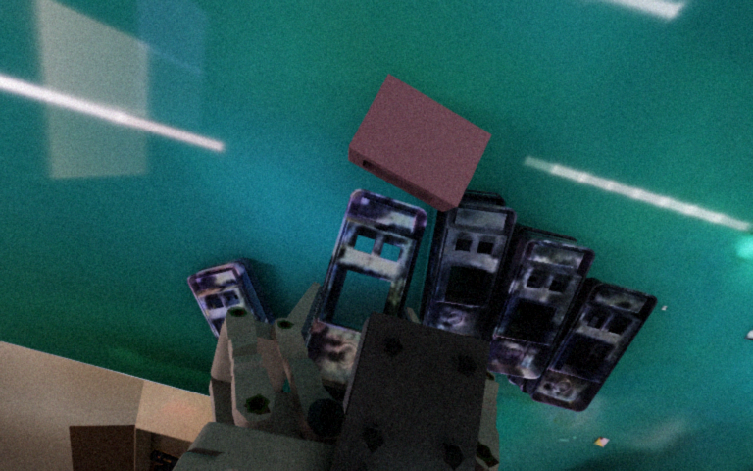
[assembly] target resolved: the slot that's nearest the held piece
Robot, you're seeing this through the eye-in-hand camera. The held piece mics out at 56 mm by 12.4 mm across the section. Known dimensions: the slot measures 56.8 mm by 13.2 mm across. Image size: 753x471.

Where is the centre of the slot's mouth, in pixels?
(399, 182)
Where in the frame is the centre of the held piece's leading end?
(390, 200)
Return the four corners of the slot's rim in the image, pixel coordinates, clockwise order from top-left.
(363, 159), (438, 200), (431, 204), (362, 165)
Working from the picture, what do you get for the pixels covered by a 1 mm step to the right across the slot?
1.5
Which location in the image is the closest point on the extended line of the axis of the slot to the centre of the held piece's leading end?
(392, 197)
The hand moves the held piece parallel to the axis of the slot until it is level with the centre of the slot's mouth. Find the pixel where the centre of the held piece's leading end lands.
(397, 186)
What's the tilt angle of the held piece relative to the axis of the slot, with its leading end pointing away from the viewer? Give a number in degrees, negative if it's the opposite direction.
1
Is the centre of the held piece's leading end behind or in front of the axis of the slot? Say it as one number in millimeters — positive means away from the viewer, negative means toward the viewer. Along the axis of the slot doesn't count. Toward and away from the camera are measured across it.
9
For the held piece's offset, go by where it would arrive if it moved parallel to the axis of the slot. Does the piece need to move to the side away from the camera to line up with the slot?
No
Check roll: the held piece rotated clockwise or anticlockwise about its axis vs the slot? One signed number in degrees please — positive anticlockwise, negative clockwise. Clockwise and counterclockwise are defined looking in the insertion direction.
0
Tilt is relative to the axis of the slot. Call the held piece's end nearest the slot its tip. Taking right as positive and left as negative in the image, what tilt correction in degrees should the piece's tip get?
11°
